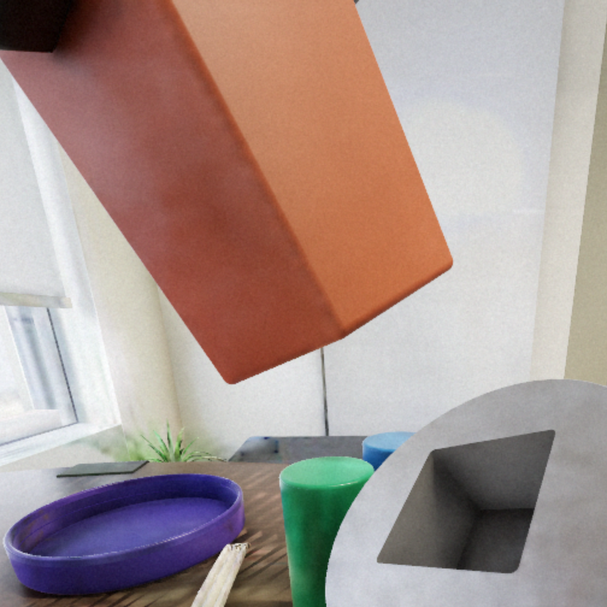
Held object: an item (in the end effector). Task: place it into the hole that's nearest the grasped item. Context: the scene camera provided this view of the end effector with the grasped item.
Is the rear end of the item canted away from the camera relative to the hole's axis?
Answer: Yes
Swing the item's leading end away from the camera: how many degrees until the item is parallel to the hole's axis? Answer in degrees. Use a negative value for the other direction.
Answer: 6.3
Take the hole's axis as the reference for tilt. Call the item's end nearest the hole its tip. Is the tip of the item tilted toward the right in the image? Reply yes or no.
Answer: no
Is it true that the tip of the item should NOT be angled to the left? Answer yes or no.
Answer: yes
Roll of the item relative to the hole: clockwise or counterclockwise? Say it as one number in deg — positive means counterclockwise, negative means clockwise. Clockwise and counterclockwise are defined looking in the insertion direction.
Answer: -1.4
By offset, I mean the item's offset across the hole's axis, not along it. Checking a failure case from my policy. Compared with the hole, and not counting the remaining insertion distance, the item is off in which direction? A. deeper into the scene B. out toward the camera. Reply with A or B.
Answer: A
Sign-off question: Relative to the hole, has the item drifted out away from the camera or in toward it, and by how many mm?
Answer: Out away from the camera, 2.6 mm
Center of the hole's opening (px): (463, 497)
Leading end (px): (341, 327)
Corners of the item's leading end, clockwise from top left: (226, 389), (340, 320), (459, 264), (343, 340)
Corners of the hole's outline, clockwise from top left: (431, 450), (557, 428), (516, 574), (374, 562)
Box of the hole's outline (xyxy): [374, 428, 557, 574]
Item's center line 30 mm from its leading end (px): (224, 107)
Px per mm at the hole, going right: 5.0
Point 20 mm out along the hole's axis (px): (408, 426)
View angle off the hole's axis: 51.7 degrees
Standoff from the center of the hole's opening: 39.6 mm
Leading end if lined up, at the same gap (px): (336, 335)
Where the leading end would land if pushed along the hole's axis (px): (464, 486)
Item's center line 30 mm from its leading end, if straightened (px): (183, 121)
